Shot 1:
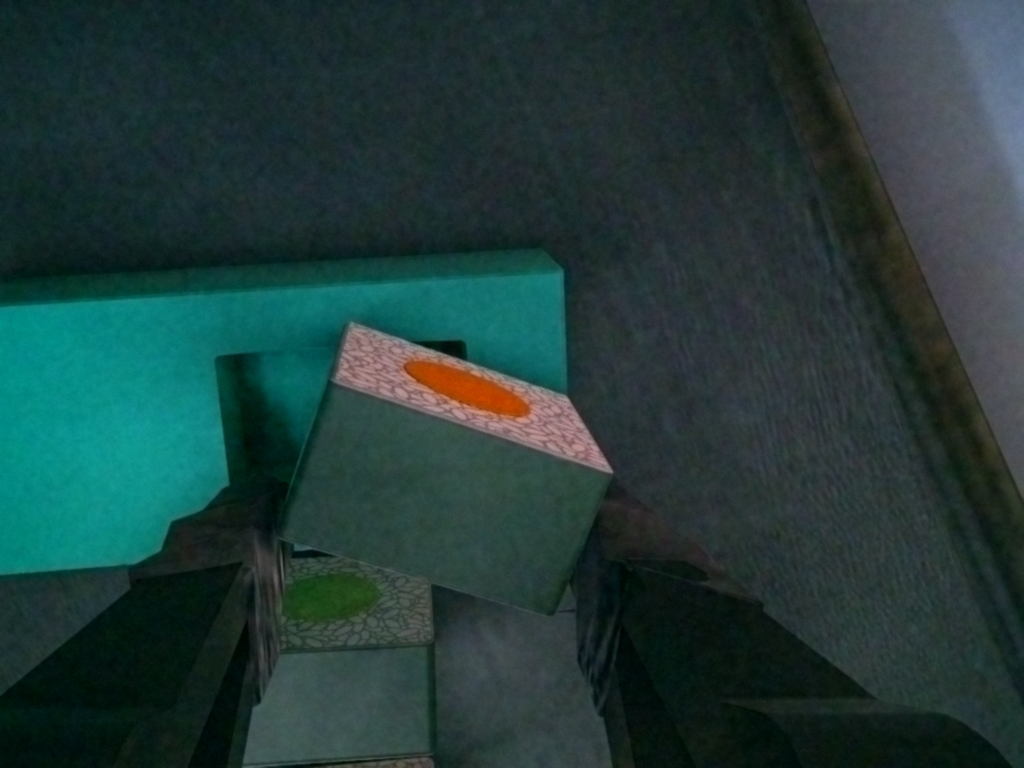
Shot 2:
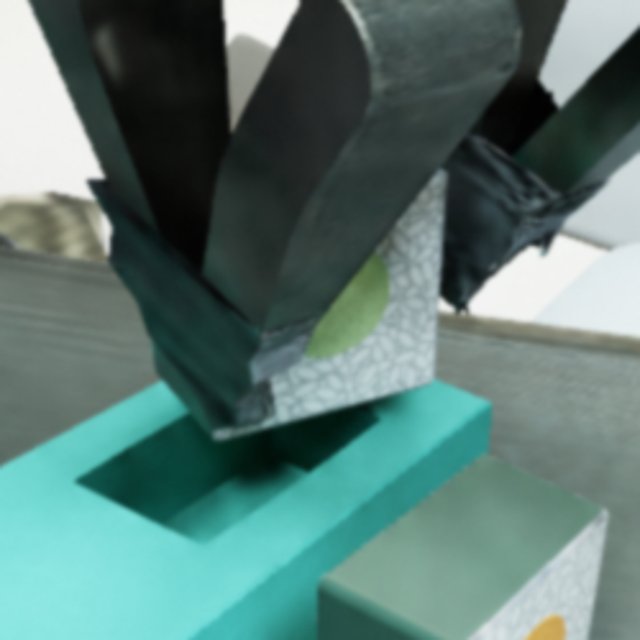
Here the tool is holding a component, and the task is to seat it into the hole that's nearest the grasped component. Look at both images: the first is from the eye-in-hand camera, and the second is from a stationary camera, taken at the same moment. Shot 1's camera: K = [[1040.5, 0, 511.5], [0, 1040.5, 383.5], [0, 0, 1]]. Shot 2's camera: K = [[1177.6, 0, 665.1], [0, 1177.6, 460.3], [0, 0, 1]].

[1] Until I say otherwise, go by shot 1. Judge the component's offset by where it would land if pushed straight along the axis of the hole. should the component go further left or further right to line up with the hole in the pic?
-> further left
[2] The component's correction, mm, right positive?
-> -14.1 mm
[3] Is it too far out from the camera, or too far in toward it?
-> Too far in toward the camera, 1.8 mm.
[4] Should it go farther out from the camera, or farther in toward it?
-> Farther out from the camera, 1.8 mm.
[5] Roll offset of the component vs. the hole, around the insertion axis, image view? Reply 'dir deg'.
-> cw 23.3
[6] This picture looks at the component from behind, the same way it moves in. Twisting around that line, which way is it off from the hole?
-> Clockwise.
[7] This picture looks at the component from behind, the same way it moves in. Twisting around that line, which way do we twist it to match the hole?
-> Counterclockwise.
